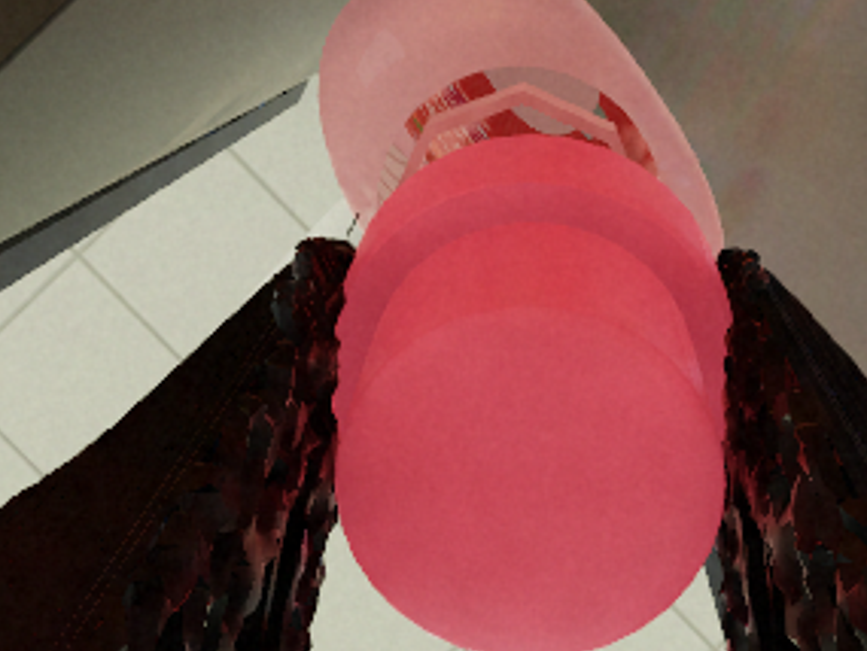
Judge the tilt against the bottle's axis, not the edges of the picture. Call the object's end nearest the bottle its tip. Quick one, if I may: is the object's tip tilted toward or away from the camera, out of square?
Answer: Toward

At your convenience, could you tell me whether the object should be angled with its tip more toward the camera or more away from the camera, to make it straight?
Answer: Away

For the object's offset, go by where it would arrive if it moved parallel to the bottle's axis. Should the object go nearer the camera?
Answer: Yes

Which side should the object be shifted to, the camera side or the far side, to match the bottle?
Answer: The camera side, 4.2 mm.

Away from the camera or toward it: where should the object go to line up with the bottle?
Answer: Toward it

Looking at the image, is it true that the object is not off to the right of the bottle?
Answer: No
